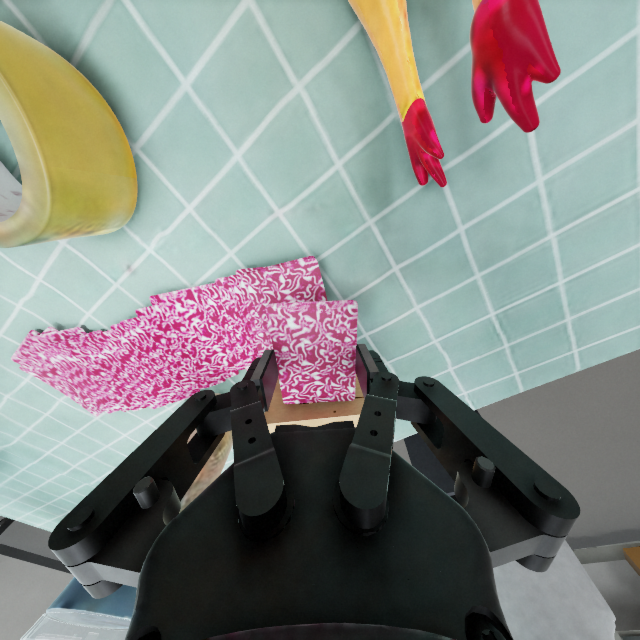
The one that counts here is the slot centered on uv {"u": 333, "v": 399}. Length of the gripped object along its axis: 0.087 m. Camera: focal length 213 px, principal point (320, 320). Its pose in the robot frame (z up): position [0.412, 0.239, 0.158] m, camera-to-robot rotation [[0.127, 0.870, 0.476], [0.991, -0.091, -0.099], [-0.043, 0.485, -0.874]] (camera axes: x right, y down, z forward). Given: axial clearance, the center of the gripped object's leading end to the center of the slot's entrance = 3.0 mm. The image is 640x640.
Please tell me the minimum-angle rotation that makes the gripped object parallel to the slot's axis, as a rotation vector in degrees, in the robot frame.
[0, 1, 4]

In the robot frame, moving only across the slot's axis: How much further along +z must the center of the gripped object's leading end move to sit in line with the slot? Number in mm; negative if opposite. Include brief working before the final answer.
Move right ≈ 11.7 mm, along [0.00, 0.99, -0.15]
Move to the far side ≈ 2.9 mm, along [0.00, -0.15, -0.99]
z: 11.7 × -0.15 + 2.9 × -0.99 = -4.6 mm
Answer: -4.6

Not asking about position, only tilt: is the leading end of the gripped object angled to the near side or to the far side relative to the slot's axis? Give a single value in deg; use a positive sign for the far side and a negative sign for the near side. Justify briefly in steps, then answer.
Leading end at (319, 402)
50 mm back along its center line: (314, 351)
If it were straight, that would be at (309, 352)
The difference has a component of 0.3 px to the far side
At about 0.88 px/mm, that's 0.3 / 0.88 = 0.3 mm
Its back end leans asin(0.3 / 50) = 0° that way
Answer: 0

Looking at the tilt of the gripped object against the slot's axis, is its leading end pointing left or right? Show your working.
Leading end at (319, 402)
50 mm back along its center line: (314, 351)
If it were straight, that would be at (309, 352)
The difference has a component of 5.2 px right
At about 1.47 px/mm, that's 5.2 / 1.47 = 3.5 mm
Its back end leans asin(3.5 / 50) = 4° that way, so its leading end points left
Answer: left

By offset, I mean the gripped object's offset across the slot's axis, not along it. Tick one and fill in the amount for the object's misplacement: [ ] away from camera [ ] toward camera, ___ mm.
Toward camera, 2.9 mm

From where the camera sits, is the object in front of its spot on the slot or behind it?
in front
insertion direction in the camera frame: [0.13, 0.87, 0.48]
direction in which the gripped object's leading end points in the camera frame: [0.06, 0.88, 0.47]
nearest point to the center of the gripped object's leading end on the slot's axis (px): (333, 397)
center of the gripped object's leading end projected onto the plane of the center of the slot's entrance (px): (319, 404)
